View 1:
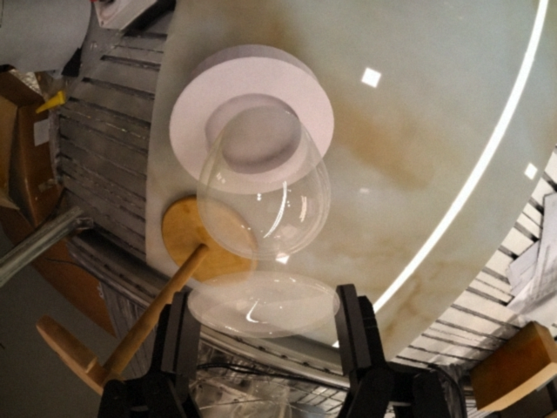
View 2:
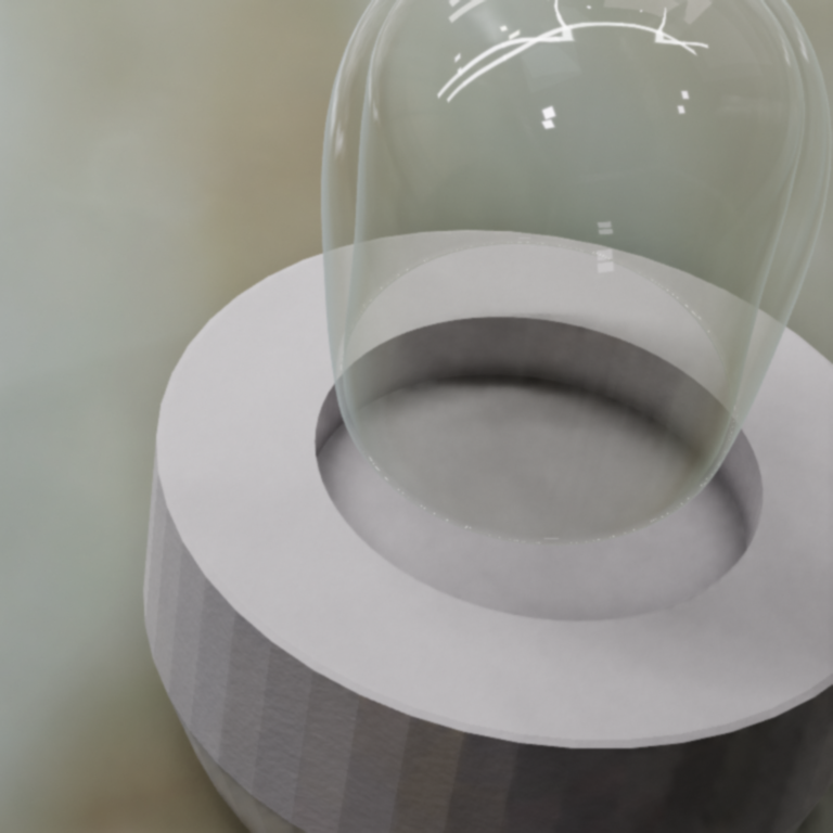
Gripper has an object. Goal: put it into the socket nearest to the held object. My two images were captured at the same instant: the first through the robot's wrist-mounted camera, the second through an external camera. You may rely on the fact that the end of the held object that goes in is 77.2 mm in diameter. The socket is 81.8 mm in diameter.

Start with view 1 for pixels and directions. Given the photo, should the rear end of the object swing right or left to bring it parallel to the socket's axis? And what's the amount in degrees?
right, 5°

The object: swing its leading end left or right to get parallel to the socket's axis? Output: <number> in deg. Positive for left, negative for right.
+5

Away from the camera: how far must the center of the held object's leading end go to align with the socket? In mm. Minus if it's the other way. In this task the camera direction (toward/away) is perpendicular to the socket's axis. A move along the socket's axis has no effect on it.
-4.6

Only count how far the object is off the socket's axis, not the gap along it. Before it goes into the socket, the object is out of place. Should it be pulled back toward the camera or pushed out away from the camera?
Pulled back

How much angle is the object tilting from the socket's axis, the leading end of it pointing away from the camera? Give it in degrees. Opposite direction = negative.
+8

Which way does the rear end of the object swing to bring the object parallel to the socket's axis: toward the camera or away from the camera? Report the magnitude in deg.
away, 8°

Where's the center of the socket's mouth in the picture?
(252, 138)

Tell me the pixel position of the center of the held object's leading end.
(264, 147)

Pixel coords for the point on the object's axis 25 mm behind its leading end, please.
(264, 164)

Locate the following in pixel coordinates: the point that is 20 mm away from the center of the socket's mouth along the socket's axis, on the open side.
(254, 152)

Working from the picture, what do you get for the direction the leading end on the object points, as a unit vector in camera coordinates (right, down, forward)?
[-0.04, -0.69, 0.73]

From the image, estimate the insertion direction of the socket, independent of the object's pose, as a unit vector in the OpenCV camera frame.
[-0.14, -0.77, 0.62]

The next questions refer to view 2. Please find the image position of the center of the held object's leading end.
(536, 386)

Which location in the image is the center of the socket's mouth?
(540, 459)

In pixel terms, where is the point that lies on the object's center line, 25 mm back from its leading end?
(552, 293)

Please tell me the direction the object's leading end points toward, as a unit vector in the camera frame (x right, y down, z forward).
[-0.07, 0.64, 0.76]

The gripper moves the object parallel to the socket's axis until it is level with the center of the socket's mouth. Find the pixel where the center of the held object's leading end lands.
(528, 424)

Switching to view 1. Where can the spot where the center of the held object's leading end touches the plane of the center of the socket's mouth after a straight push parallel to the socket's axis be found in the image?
(263, 140)

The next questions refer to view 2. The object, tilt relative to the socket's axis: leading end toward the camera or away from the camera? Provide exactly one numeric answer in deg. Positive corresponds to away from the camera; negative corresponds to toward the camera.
+10

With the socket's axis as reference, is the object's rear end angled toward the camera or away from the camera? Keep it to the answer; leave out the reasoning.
toward
